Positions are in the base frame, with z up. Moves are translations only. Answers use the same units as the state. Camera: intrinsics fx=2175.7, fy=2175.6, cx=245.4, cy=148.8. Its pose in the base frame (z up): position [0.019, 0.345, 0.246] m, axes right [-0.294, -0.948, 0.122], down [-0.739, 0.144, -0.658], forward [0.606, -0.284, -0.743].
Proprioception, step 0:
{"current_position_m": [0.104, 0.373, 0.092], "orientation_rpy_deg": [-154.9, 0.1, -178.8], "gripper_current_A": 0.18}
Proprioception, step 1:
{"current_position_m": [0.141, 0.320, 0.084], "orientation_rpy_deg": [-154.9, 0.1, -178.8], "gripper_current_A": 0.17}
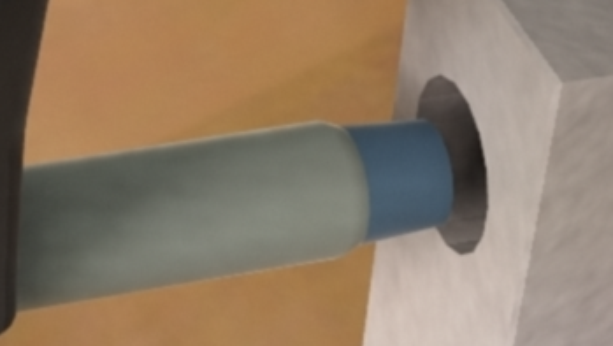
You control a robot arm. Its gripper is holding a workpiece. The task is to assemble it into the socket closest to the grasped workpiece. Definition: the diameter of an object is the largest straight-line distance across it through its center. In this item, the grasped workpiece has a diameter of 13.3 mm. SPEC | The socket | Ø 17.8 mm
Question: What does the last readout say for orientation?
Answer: [-154.9, 0.1, -178.8]

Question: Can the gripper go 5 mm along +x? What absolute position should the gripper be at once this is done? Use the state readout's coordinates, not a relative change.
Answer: [0.146, 0.320, 0.084]

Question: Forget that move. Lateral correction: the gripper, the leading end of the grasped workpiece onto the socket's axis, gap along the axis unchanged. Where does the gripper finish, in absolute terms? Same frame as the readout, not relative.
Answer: [0.142, 0.320, 0.084]

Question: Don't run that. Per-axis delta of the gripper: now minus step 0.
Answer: [0.037, -0.053, -0.008]
